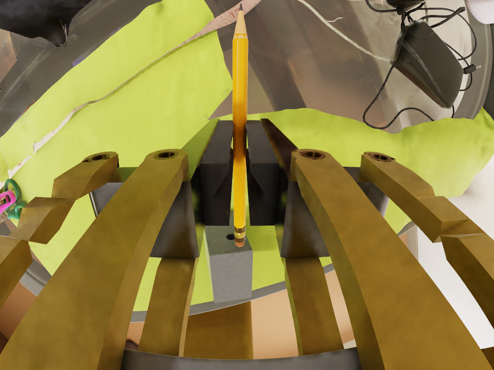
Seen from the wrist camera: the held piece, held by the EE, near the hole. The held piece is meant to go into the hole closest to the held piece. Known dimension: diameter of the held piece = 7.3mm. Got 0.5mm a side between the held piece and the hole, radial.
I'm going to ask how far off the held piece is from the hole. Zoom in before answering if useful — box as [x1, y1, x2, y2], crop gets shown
[170, 180, 280, 290]
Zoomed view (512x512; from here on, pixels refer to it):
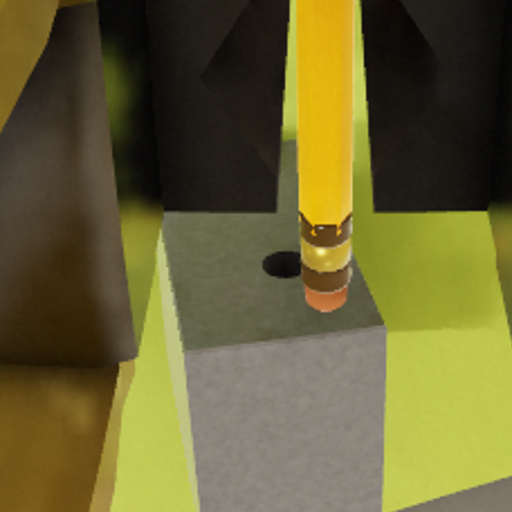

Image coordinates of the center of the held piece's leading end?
(326, 302)

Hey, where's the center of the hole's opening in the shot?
(286, 264)

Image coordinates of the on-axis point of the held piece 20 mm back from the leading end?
(325, 198)

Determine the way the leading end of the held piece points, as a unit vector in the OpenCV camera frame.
[-0.01, 0.87, 0.50]

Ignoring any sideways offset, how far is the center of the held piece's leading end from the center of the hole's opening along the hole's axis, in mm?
7 mm

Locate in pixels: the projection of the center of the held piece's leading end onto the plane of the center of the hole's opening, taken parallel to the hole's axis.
(326, 342)

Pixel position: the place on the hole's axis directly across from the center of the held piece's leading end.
(285, 226)

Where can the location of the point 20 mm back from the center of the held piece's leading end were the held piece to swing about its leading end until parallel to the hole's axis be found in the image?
(325, 186)

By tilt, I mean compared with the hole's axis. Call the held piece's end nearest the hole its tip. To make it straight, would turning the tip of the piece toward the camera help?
Yes

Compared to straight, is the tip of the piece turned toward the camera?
No

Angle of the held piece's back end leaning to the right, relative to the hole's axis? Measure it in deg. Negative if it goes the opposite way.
0

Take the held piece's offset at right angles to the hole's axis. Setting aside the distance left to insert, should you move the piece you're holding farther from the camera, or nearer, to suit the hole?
Farther

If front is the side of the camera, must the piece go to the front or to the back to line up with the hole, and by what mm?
To the back, 22 mm.
